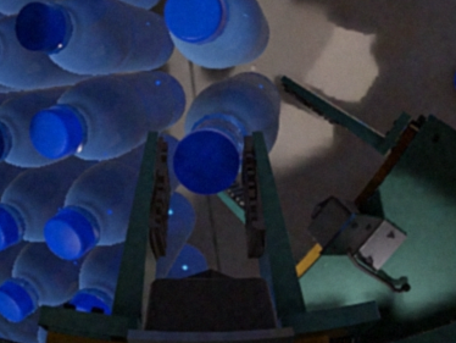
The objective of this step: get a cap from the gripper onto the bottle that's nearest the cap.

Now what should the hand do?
Tilt the cap's rear end 11 degrees to the left and 9 degrees toward the bottom of the picture, pivoting on its leading end. Shift the cap 0.19 cm to the right and 0.28 cm toward the top of the picture. Then slide it straight on.

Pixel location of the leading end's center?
[206, 159]

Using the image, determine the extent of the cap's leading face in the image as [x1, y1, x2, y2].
[174, 127, 238, 190]

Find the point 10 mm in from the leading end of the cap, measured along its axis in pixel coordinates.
[206, 162]

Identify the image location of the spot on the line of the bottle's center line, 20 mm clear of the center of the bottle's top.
[204, 161]

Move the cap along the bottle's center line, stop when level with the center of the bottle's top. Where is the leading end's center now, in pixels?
[209, 156]
